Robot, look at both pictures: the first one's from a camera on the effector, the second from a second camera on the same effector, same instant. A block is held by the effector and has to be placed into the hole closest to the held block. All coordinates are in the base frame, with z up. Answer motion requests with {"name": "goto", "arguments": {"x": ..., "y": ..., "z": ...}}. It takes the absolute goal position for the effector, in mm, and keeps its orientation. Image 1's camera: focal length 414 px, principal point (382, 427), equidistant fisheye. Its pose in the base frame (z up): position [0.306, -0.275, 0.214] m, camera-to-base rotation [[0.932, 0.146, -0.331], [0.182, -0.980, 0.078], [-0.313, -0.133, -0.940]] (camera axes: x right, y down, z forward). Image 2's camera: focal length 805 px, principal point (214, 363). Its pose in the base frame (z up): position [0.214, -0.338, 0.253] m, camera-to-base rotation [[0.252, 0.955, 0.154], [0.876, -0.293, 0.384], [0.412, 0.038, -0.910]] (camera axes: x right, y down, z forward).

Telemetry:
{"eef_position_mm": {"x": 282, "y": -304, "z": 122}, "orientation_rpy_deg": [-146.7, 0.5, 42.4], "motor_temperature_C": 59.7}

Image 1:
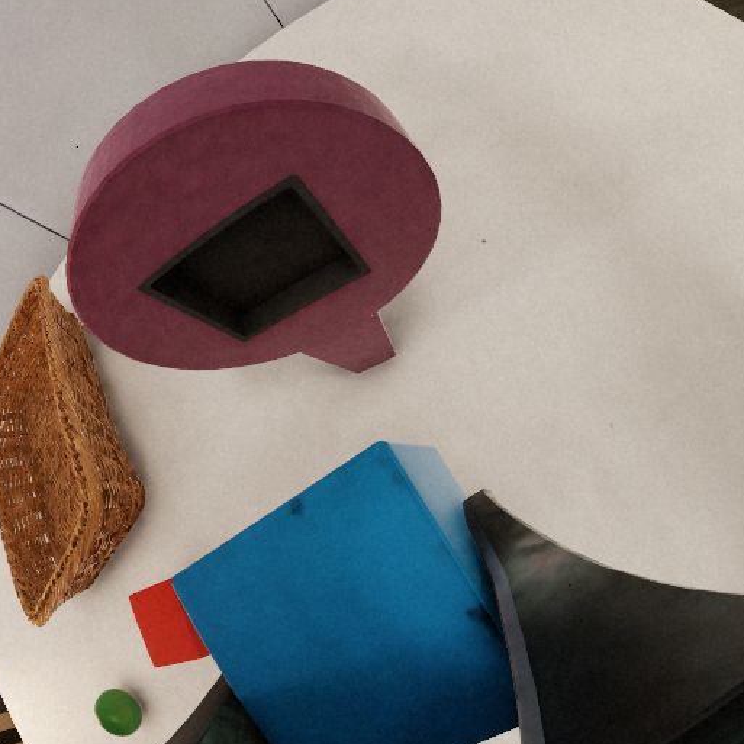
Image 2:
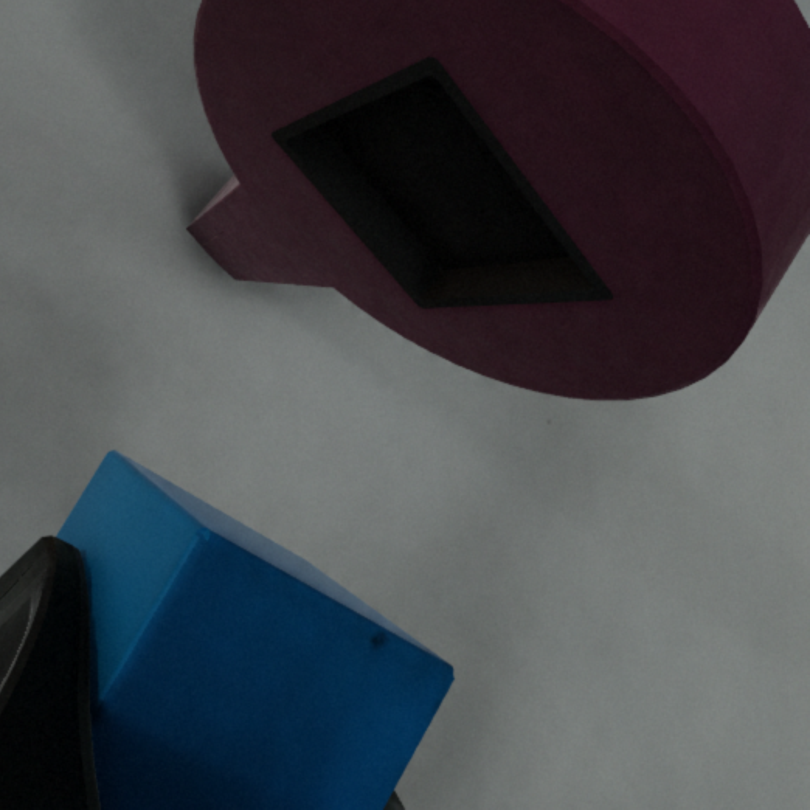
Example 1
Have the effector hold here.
{"name": "goto", "arguments": {"x": 282, "y": -304, "z": 122}}
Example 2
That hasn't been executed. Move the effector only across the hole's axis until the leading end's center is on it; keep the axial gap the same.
{"name": "goto", "arguments": {"x": 277, "y": -307, "z": 102}}
